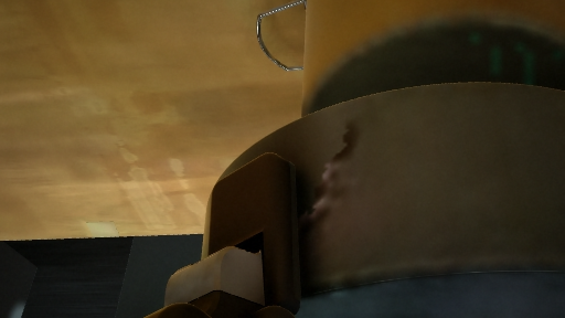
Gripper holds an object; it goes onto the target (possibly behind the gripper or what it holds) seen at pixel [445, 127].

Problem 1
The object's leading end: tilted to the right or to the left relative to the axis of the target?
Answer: Left

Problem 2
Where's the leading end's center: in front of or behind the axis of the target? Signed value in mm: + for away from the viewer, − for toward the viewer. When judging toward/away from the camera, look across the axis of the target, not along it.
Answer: +23.2

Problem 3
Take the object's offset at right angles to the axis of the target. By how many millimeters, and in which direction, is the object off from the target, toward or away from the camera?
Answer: 23.2 mm away from the camera
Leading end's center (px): [421, 226]
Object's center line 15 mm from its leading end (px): [427, 268]
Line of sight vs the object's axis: 62.6°
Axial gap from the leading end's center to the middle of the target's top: 21.6 mm
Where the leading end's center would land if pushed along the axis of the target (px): [416, 171]
